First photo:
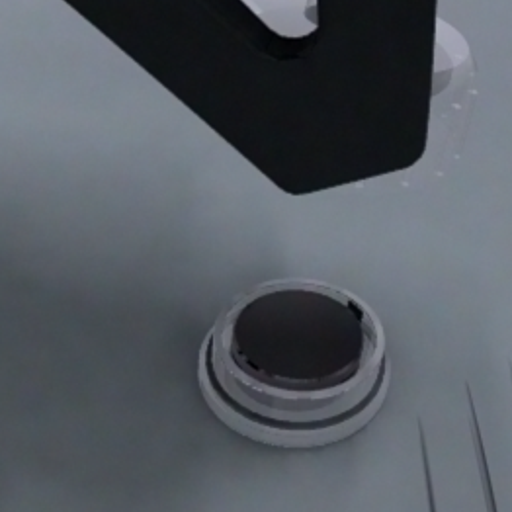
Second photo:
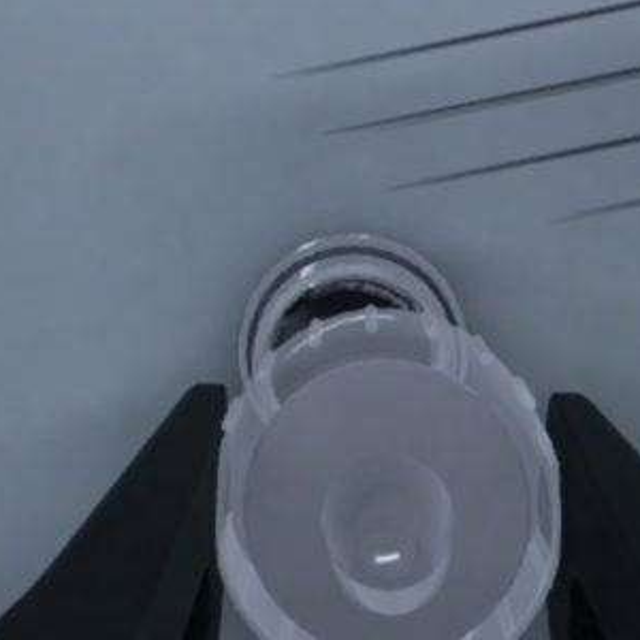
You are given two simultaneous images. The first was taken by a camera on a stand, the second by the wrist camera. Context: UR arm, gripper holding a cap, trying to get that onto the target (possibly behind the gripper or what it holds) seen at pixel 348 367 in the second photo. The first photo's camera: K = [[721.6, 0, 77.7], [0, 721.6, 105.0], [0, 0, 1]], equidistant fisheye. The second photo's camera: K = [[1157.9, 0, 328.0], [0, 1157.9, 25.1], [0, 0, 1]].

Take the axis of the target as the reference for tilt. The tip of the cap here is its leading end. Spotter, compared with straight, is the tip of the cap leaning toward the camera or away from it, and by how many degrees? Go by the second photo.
Away from the camera, 6°
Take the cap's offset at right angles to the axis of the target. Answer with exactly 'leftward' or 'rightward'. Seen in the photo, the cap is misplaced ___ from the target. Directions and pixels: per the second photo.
rightward
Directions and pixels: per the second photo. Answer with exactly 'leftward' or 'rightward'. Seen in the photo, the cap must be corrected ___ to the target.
leftward
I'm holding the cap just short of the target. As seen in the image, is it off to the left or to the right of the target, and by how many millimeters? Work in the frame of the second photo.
To the right, 3 mm
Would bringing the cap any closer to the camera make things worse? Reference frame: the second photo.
Yes
